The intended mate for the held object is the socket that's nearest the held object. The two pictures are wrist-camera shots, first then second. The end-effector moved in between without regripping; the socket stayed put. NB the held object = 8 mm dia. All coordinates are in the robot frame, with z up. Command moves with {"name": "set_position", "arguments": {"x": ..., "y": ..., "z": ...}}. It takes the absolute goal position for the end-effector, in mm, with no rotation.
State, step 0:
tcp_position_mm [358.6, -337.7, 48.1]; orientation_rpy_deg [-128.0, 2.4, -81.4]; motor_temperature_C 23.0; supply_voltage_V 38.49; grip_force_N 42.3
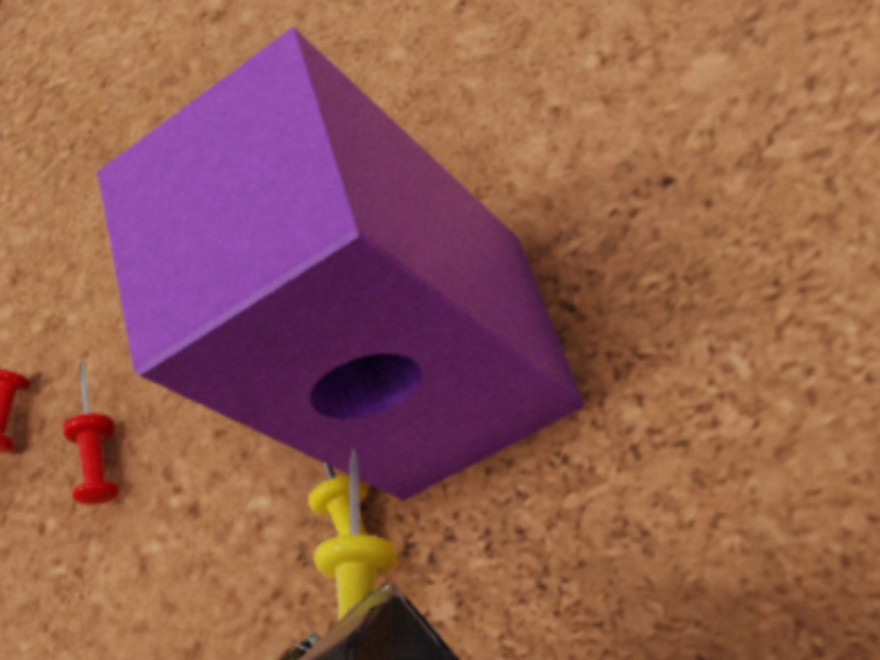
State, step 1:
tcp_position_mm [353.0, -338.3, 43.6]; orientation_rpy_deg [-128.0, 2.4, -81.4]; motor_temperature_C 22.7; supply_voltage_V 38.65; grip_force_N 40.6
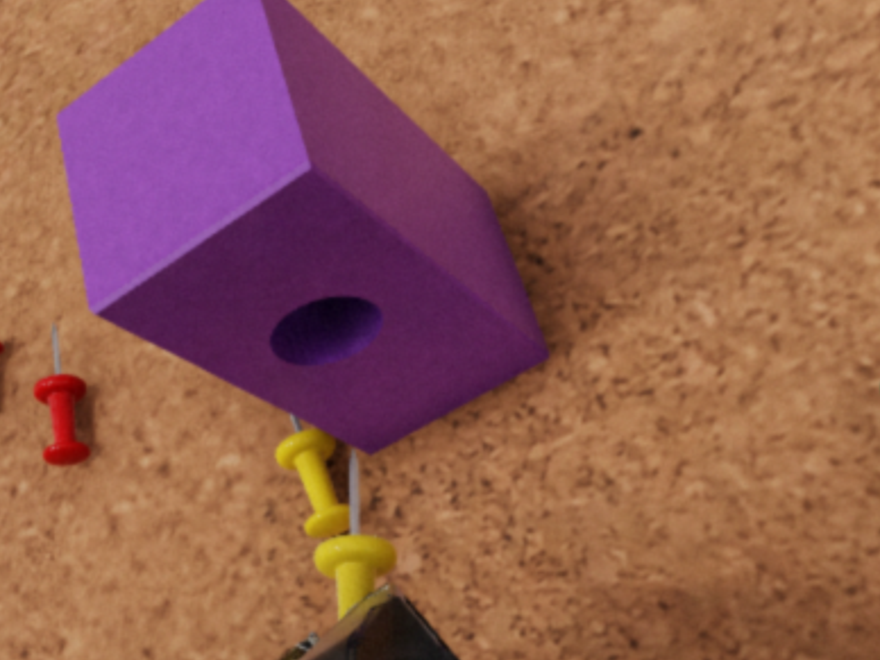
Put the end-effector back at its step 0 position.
{"name": "set_position", "arguments": {"x": 358.6, "y": -337.7, "z": 48.1}}
